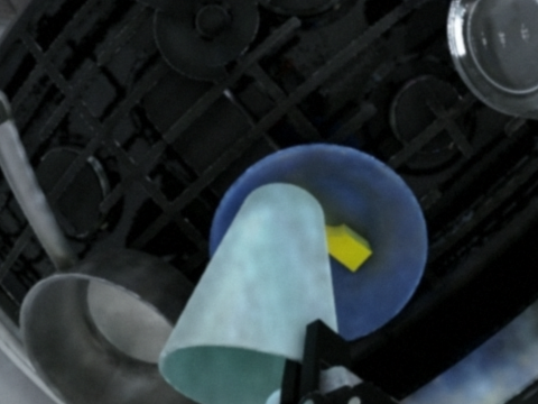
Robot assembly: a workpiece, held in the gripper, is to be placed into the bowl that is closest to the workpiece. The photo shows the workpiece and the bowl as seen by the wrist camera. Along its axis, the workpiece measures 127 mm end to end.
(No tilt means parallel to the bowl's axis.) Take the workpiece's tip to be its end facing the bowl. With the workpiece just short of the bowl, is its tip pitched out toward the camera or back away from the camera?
Out toward the camera
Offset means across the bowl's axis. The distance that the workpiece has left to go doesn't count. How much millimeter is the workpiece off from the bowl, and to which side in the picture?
25.7 mm to the left
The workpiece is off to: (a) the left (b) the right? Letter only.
a
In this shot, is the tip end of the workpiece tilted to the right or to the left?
It's tilted to the right.
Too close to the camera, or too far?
Too close.
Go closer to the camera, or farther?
Farther.
